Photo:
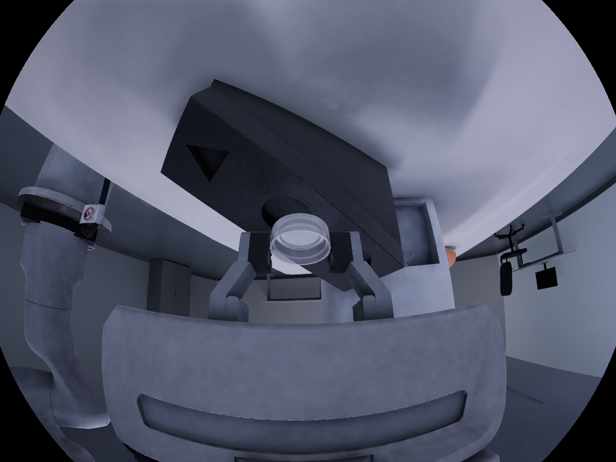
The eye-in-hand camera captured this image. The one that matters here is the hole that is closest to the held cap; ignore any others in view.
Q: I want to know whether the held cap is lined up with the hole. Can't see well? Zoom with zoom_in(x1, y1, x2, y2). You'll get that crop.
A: zoom_in(220, 150, 380, 310)
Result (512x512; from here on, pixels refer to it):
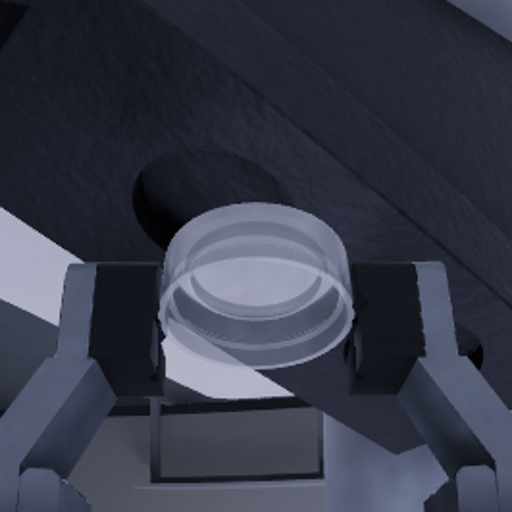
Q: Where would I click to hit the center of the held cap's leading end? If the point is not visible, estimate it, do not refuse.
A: [256, 262]
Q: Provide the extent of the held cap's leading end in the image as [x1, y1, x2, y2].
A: [165, 199, 346, 314]
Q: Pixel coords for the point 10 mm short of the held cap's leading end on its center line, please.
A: [256, 310]
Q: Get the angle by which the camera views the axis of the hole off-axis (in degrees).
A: 45 deg
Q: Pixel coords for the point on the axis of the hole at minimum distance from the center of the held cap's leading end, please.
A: [194, 273]
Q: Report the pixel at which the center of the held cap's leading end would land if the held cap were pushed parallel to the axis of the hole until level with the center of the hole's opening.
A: [270, 202]
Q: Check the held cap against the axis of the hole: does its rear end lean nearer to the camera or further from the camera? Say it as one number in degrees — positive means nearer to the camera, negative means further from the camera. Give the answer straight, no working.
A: -2
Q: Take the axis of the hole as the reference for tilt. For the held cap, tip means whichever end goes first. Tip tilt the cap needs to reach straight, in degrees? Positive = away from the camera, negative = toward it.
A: +2°
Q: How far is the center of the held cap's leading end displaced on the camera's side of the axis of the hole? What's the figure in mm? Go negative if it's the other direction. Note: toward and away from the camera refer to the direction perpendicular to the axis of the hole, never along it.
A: +7.1
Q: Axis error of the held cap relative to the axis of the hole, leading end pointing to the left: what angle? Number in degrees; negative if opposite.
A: +10
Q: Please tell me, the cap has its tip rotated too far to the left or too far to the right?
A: Too far to the left.
